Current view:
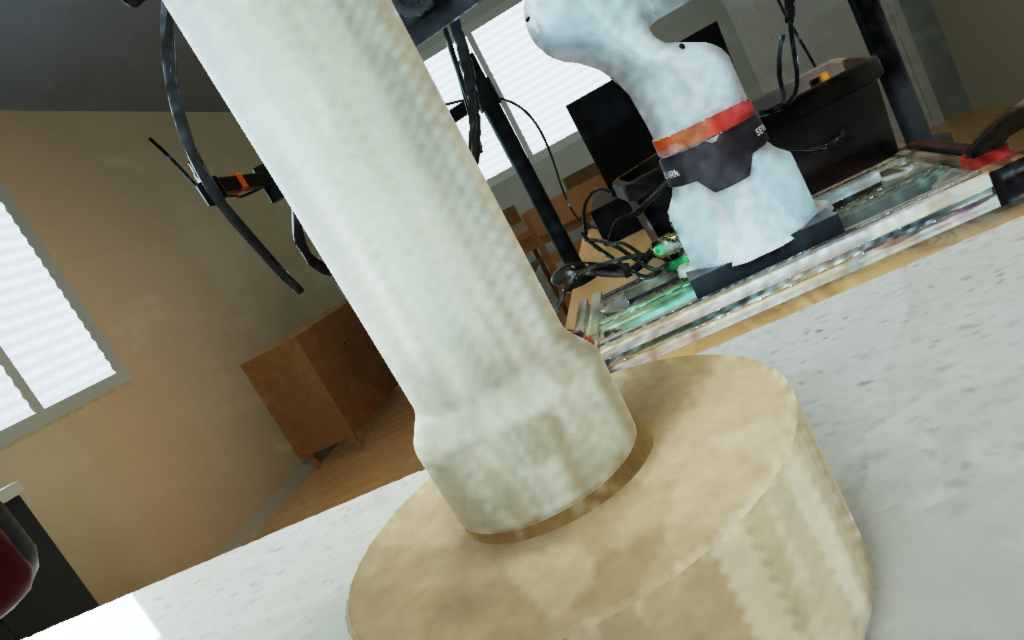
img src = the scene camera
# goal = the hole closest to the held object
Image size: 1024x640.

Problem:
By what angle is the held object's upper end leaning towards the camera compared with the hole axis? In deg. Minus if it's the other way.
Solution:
-1
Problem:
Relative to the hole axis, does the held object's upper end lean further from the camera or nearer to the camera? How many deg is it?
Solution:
Further, 1°
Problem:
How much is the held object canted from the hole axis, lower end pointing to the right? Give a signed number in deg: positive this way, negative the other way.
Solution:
1
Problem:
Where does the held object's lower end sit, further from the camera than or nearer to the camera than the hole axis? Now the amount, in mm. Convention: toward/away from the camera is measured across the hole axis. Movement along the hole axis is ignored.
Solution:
Nearer, 2.6 mm
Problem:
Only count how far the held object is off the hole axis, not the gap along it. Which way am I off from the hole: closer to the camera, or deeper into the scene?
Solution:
Closer to the camera.
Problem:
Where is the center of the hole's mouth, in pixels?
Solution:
(556, 475)
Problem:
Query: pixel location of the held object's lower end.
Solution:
(548, 474)
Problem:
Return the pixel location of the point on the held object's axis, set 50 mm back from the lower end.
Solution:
(424, 254)
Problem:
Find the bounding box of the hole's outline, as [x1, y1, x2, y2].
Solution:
[464, 417, 653, 544]
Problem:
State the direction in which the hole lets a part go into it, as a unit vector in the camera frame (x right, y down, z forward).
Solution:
[0.47, 0.87, 0.18]
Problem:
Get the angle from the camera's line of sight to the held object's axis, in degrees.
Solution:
68°
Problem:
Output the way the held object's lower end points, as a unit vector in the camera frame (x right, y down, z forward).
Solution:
[0.48, 0.86, 0.16]
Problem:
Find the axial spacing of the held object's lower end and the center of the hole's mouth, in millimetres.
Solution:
2.0 mm
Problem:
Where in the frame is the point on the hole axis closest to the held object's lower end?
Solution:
(551, 466)
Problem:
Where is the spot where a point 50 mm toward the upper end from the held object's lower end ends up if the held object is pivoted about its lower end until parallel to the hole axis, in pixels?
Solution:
(426, 253)
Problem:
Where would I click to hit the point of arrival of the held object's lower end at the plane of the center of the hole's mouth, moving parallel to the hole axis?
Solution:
(553, 482)
